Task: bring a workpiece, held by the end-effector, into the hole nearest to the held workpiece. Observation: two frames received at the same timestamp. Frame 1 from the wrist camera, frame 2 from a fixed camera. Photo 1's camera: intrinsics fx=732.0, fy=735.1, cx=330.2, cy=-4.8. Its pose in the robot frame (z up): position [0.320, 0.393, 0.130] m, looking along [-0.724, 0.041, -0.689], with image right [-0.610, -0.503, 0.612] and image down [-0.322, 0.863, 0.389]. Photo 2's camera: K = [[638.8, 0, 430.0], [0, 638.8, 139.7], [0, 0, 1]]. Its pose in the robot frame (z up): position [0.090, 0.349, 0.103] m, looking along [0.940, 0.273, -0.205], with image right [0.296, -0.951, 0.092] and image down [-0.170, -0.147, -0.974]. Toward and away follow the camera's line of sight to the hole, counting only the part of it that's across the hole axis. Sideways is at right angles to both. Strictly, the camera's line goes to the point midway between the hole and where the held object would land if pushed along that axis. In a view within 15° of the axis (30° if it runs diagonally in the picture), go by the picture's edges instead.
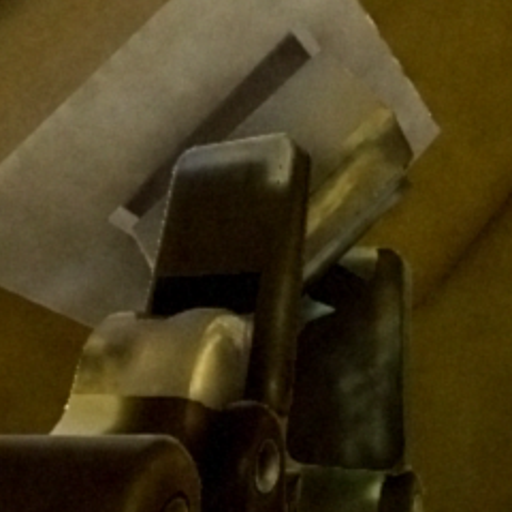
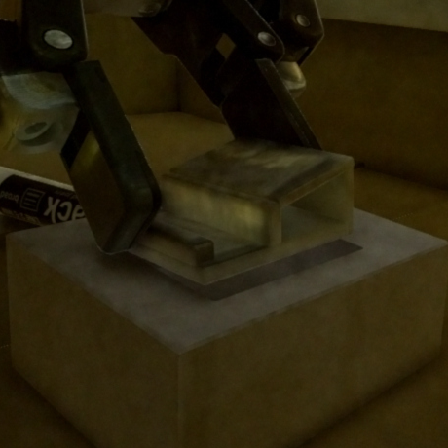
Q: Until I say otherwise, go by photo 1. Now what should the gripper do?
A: Tilt the workpiece's rear end 4° right, pivoting on its leading end. Shift the workpiece 2.7 mm towards the camera. Then slide it straight in.
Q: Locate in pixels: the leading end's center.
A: (281, 185)
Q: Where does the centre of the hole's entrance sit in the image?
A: (267, 173)
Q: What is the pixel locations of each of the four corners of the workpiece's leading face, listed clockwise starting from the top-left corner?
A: (126, 227), (321, 45), (400, 153), (248, 304)
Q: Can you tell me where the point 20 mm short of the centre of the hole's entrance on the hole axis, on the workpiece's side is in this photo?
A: (334, 240)
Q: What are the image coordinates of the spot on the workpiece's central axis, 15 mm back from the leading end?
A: (327, 241)
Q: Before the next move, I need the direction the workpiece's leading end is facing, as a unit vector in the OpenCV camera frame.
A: [-0.57, -0.45, 0.69]
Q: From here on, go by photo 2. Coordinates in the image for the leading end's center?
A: (228, 236)
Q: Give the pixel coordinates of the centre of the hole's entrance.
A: (237, 243)
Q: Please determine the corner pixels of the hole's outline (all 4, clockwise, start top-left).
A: (102, 237), (253, 203), (365, 248), (214, 302)
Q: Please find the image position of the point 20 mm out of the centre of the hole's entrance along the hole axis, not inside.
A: (240, 164)
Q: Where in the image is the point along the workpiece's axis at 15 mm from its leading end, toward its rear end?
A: (226, 176)
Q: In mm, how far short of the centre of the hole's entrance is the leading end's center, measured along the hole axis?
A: 2.3 mm
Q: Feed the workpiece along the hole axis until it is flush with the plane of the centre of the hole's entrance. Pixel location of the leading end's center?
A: (228, 246)
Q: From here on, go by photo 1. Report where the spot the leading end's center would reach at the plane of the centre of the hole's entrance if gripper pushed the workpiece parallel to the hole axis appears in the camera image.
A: (274, 178)
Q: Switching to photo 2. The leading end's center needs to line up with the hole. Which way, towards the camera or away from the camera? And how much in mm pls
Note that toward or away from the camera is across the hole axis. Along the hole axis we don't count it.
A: Away, 1.7 mm
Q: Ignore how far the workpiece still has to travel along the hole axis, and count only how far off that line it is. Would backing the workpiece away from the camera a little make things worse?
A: No
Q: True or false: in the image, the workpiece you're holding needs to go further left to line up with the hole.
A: False
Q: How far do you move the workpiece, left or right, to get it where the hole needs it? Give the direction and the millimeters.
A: 2.1 mm right
